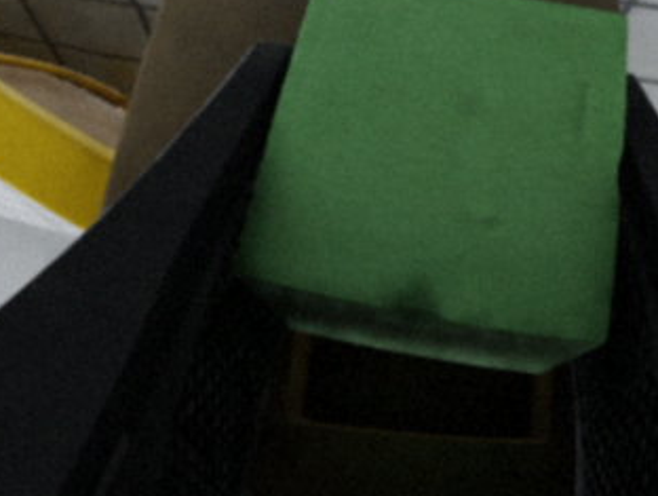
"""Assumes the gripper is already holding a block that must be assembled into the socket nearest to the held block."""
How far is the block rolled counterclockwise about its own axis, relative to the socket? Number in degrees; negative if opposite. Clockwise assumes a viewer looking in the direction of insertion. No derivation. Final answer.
-6
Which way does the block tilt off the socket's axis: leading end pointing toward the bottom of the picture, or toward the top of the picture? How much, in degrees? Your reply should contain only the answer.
1° down
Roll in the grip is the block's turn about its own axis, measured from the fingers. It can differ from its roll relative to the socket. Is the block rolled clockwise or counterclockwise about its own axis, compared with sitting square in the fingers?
clockwise
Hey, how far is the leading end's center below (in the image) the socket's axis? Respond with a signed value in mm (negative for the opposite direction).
-10.3
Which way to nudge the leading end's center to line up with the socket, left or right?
left
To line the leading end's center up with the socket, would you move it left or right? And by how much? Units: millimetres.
1.6 mm left
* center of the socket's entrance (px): (427, 305)
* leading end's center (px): (438, 231)
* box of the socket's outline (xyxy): [282, 171, 556, 443]
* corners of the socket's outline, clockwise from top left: (317, 171), (556, 189), (549, 443), (282, 421)
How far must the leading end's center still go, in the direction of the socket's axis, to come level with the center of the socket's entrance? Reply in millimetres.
Unclear from nearly end-on: probably 0 to 7 mm. A look from the side would settle it.
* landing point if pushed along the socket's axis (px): (437, 232)
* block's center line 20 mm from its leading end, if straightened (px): (443, 183)
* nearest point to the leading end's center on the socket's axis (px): (427, 305)
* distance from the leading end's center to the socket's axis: 10.4 mm
